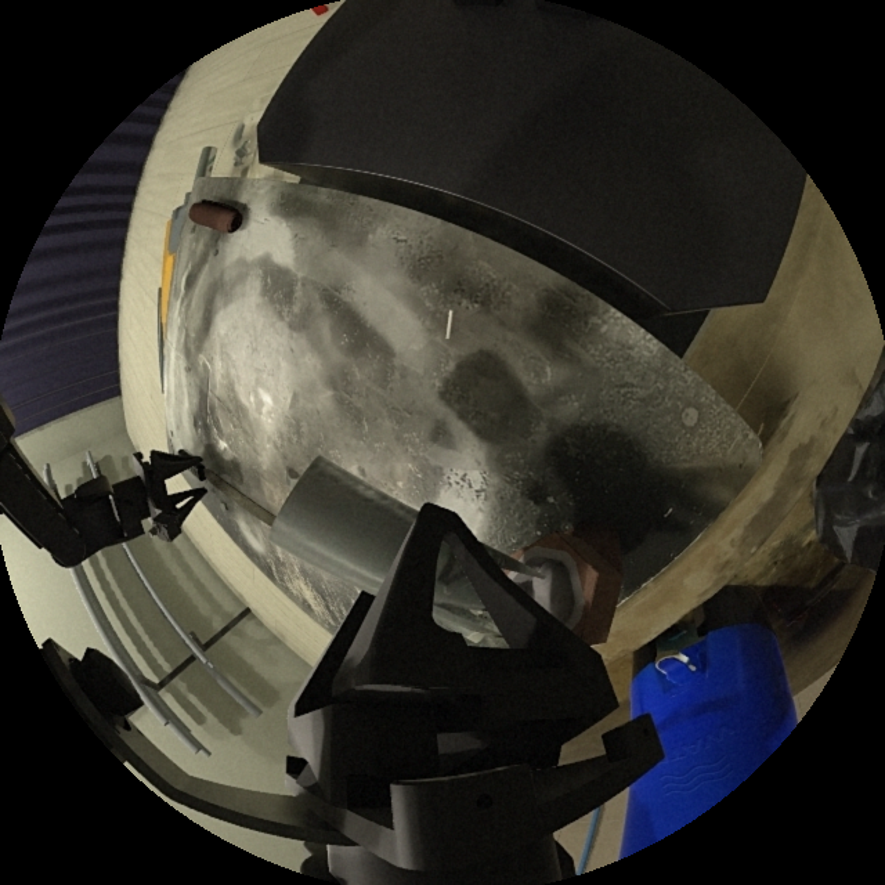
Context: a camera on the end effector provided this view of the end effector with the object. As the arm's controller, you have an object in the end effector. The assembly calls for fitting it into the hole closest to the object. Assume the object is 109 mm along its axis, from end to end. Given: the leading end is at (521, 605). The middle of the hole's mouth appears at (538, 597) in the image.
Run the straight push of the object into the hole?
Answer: Not yet. Tilt the object's rear end 12° toward the bottom of the picture and 8° nearer to the camera, pivoting on its leading end. Move the object 4.4 mm toward the top of the picture. Then guide it straight in.
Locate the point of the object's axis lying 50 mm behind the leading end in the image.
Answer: (427, 568)
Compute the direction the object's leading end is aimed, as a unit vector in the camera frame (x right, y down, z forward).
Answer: [0.84, 0.50, 0.21]
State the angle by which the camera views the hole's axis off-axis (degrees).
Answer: 39°
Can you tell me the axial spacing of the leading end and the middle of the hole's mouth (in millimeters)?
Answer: 11.9 mm
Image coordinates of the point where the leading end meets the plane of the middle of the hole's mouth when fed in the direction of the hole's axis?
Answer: (537, 605)
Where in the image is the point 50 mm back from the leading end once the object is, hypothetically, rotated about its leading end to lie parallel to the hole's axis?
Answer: (428, 594)
